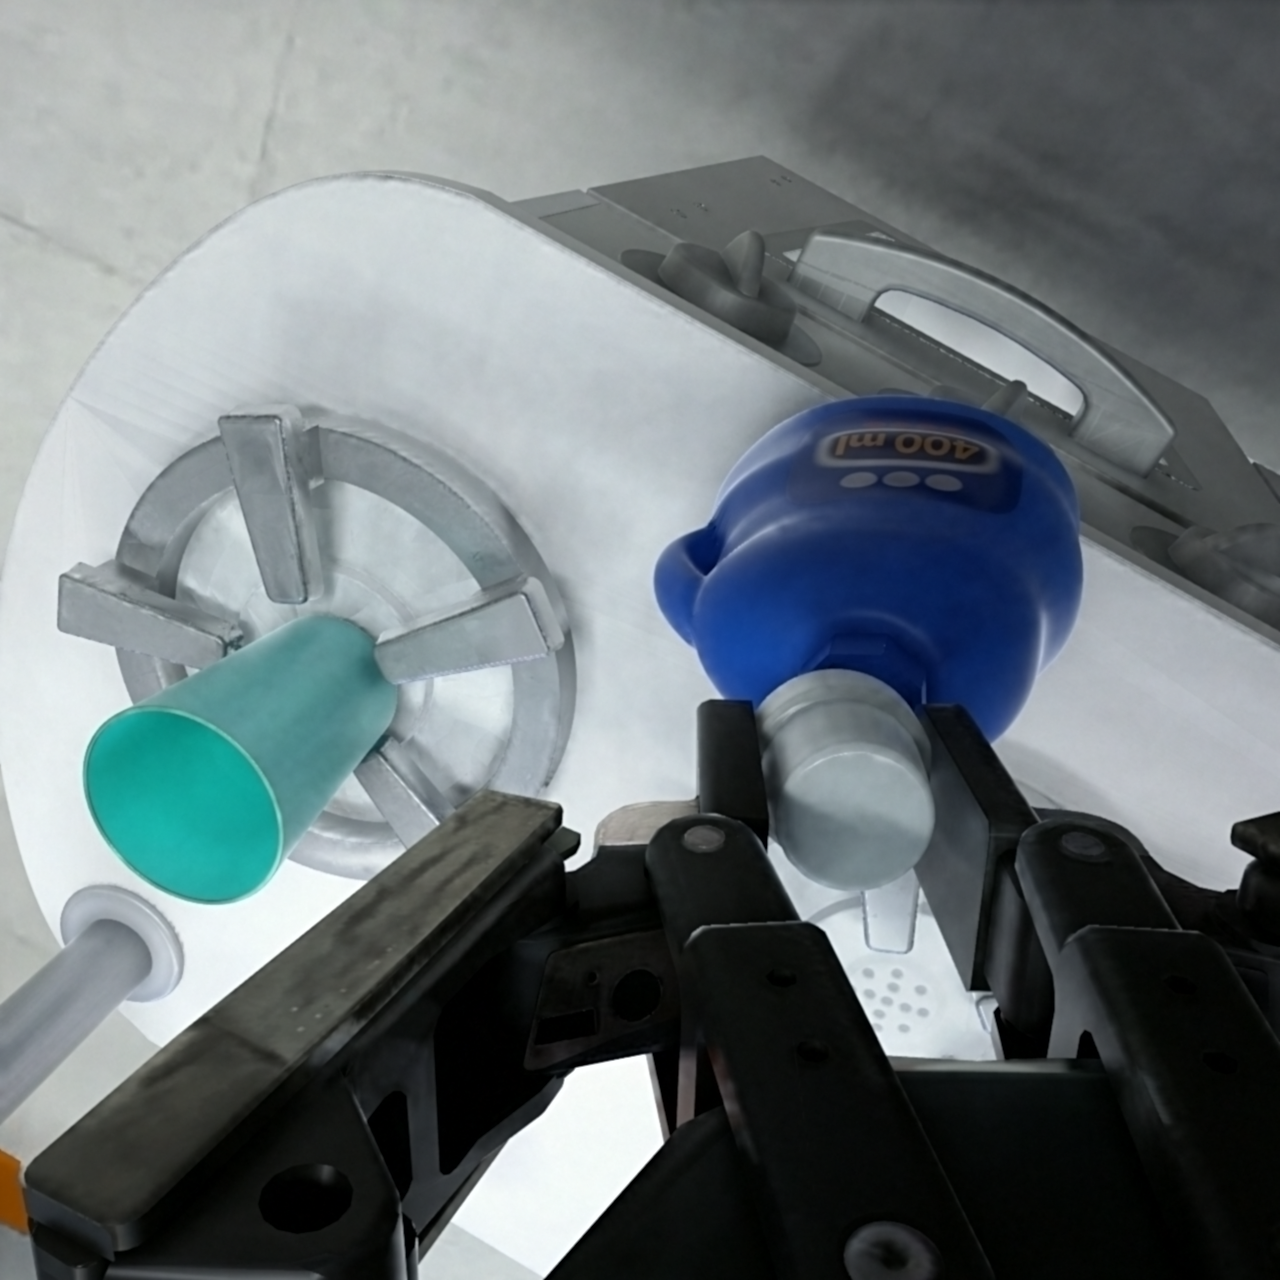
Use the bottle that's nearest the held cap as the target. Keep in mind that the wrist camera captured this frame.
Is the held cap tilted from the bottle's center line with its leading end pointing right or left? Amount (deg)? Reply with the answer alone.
Left, 11°

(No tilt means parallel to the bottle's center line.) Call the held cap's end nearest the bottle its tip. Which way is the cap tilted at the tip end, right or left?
Left

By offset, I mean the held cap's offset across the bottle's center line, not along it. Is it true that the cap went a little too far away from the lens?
Yes

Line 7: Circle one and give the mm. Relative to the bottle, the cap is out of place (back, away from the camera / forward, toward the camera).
Back, away from the camera, 1.0 mm

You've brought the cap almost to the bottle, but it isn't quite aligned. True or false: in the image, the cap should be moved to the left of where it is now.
False

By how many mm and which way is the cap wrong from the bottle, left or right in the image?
2.0 mm left

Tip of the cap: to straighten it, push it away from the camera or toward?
Toward
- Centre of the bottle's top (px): (857, 712)
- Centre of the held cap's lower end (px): (831, 755)
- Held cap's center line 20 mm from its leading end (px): (850, 809)
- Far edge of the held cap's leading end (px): (814, 839)
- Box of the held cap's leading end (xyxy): [741, 668, 922, 839]
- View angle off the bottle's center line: 26°
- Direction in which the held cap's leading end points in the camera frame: [0.04, -0.24, 0.97]
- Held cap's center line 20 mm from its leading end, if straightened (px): (811, 830)
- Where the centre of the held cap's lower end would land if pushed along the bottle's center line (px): (842, 715)
